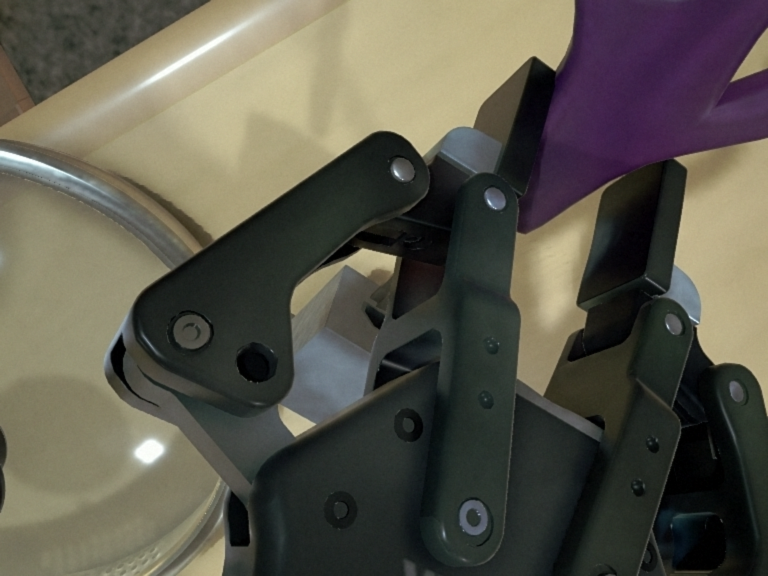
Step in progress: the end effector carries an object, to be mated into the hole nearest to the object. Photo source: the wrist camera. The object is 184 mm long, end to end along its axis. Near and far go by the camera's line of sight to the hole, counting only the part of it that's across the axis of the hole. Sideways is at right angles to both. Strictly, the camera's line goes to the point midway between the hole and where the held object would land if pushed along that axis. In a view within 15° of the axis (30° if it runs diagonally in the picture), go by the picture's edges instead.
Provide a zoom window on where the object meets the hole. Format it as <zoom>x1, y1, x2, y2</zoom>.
<zoom>290, 260, 420, 390</zoom>
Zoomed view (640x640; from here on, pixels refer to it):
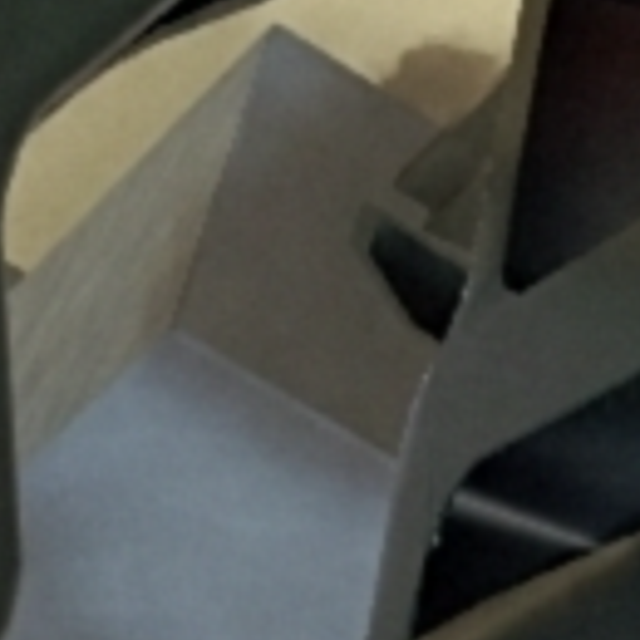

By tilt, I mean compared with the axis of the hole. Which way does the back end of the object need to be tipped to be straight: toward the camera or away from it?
The back end needs to be tipped away from the camera.

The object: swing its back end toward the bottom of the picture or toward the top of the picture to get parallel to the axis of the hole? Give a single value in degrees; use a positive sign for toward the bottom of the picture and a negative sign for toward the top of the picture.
0
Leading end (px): [444, 225]
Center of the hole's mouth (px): [456, 307]
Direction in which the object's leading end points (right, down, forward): [-0.47, 0.43, 0.77]
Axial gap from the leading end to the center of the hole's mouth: 2.3 mm
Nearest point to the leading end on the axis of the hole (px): [475, 291]
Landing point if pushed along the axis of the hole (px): [425, 241]
